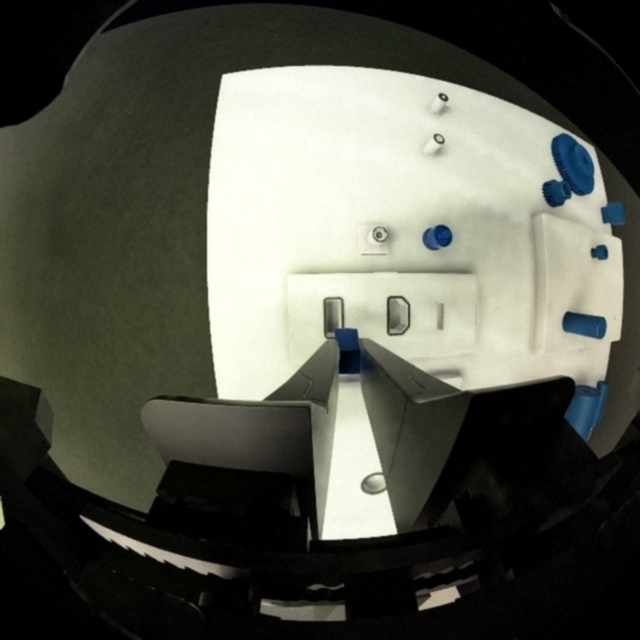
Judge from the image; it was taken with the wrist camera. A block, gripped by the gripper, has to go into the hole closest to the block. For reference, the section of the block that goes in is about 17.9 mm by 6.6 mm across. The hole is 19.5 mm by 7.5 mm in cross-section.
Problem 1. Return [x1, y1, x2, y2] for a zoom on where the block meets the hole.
[280, 270, 400, 390]
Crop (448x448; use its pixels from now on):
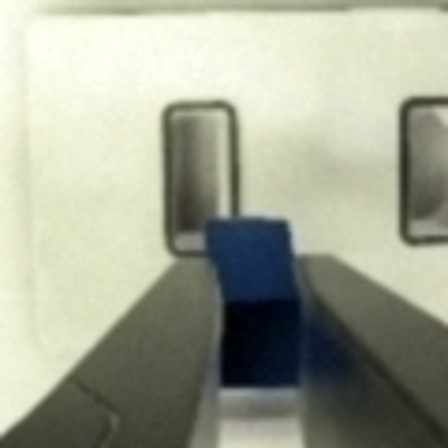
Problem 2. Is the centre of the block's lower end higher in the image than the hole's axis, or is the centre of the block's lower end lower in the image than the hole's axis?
lower
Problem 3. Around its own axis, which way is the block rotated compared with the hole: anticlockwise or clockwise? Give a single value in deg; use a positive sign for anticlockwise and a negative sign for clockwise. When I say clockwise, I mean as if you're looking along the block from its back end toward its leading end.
-1
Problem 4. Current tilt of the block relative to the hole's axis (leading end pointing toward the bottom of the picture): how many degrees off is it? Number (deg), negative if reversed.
-1
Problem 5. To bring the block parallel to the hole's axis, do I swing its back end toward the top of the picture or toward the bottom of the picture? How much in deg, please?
up, 1°
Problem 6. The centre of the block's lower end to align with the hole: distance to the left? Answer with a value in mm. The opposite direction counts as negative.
3.2
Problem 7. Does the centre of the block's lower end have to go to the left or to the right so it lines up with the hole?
left
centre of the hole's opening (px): (201, 180)
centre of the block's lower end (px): (239, 286)
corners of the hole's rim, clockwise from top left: (173, 114), (225, 113), (227, 244), (177, 246)
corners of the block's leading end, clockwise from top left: (213, 217), (265, 216), (265, 353), (214, 354)
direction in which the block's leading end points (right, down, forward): [0.02, -0.14, 0.99]
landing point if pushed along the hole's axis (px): (221, 253)
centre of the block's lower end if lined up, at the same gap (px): (215, 200)
